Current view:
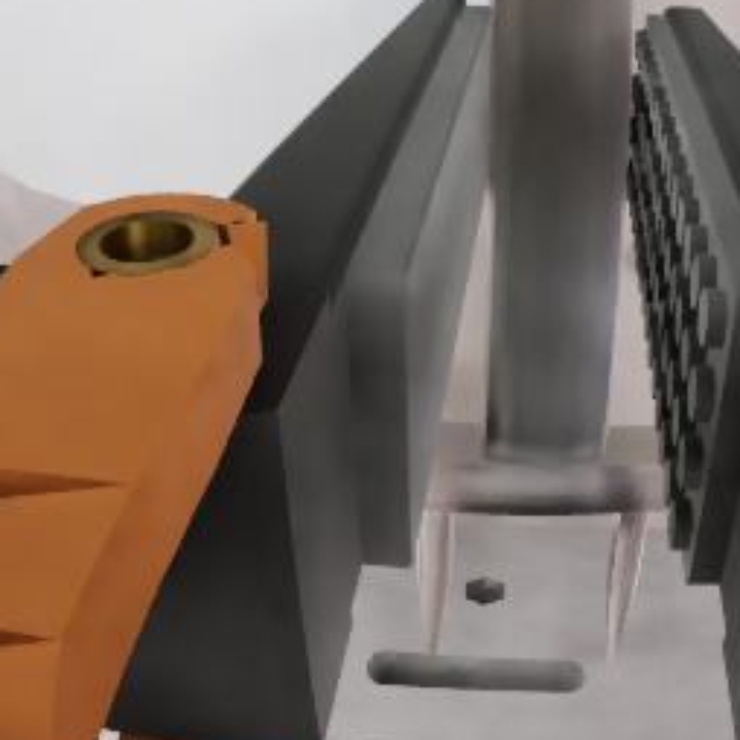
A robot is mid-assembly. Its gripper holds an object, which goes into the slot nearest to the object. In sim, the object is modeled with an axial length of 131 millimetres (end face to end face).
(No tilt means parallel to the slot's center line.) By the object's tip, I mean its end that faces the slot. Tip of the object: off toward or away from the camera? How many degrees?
Toward, 4°
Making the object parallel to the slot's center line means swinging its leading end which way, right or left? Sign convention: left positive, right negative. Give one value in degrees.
-1
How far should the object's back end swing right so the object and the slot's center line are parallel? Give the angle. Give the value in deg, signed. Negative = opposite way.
-1
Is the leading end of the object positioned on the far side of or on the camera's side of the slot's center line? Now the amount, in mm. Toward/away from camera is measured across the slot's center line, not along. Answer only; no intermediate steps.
0.6 mm to the camera's side
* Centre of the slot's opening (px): [475, 673]
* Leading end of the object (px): [520, 657]
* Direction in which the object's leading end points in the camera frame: [-0.04, 0.98, 0.20]
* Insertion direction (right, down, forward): [-0.02, 0.96, 0.27]
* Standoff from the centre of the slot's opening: 4.0 mm
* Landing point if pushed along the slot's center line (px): [520, 677]
